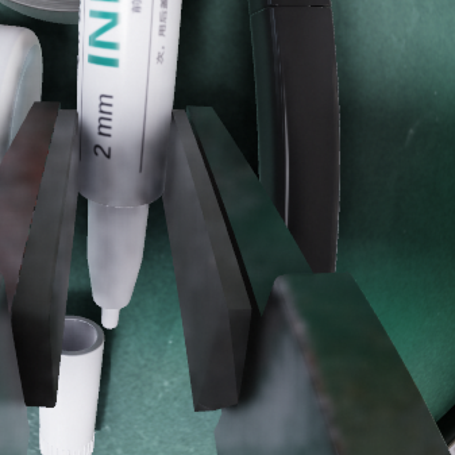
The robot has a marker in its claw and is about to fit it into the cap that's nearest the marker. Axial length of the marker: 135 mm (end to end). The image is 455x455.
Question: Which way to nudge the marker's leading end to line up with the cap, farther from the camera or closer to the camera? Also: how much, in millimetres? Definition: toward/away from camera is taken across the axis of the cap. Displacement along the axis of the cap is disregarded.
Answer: Farther, 4.3 mm
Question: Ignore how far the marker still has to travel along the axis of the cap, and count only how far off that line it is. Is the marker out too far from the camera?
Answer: No
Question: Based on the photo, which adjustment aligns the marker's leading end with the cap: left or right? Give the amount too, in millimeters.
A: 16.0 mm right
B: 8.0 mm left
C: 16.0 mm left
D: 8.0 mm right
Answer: B
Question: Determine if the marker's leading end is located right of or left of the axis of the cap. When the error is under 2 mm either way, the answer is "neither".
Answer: Right
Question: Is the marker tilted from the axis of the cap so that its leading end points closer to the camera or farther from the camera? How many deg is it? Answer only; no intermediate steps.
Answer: Farther, 7 deg
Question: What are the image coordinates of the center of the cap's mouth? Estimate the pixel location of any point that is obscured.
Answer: (70, 334)
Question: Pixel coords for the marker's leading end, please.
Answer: (109, 327)
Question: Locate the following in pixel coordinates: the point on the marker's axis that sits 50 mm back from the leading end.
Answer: (126, 82)
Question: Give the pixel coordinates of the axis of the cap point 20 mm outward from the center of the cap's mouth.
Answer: (74, 255)
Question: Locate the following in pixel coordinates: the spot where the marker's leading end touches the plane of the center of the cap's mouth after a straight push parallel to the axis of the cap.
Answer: (107, 349)
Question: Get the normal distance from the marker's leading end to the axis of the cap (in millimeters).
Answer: 9.1 mm
